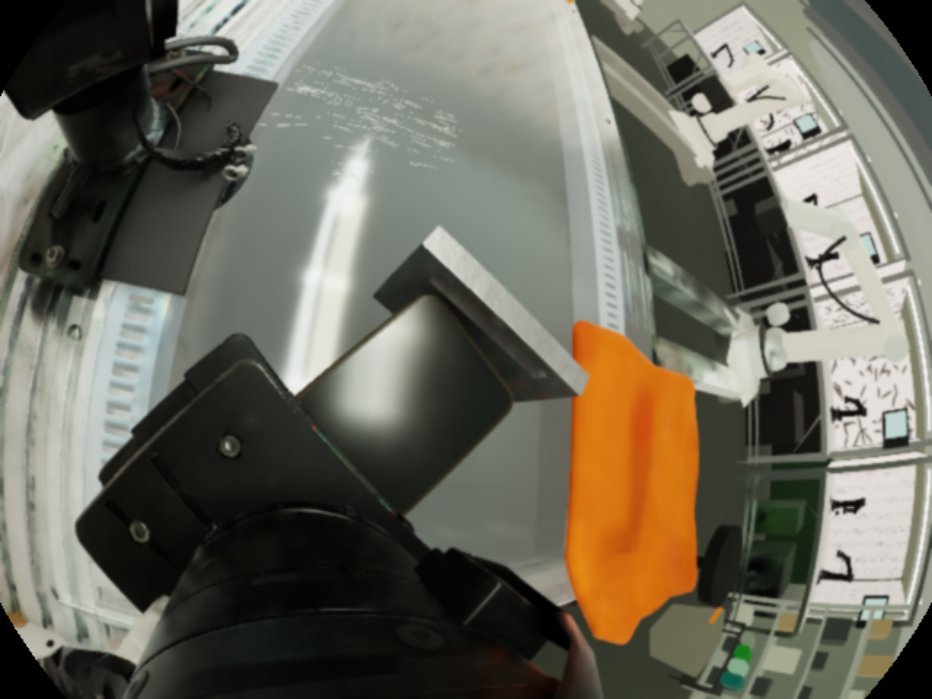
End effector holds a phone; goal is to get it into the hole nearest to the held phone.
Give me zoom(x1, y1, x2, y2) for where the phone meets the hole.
zoom(250, 210, 620, 580)
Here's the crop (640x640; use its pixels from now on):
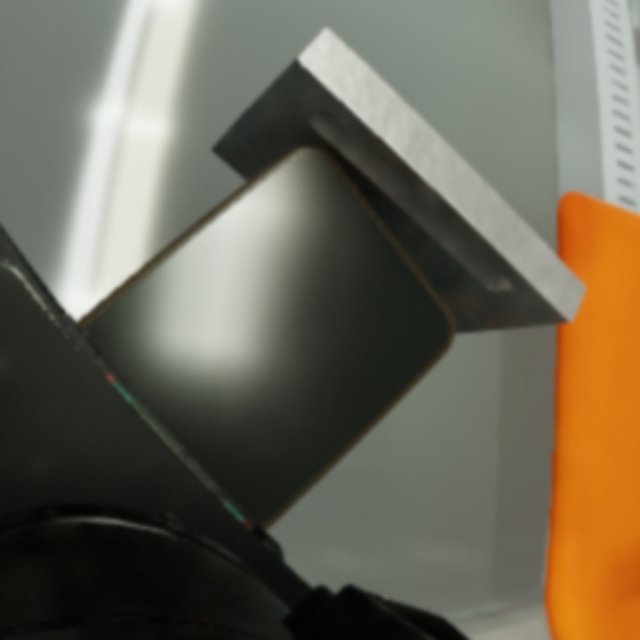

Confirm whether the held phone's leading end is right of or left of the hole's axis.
Left

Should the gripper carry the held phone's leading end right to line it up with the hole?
Yes

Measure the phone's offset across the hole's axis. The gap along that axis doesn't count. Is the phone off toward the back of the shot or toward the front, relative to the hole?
Toward the back

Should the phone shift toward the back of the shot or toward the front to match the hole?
Toward the front

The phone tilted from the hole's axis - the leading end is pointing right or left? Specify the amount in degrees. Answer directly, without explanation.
Right, 15°
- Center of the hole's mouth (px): (416, 208)
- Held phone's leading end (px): (388, 236)
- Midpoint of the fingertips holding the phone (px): (75, 514)
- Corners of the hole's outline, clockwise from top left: (307, 122), (325, 107), (515, 288), (491, 292)
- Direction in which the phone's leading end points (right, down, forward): [0.70, -0.62, 0.36]
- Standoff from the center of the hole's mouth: 6.9 mm
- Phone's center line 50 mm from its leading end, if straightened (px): (300, 376)
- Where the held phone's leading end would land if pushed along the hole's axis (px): (399, 220)
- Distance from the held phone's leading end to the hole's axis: 11.5 mm
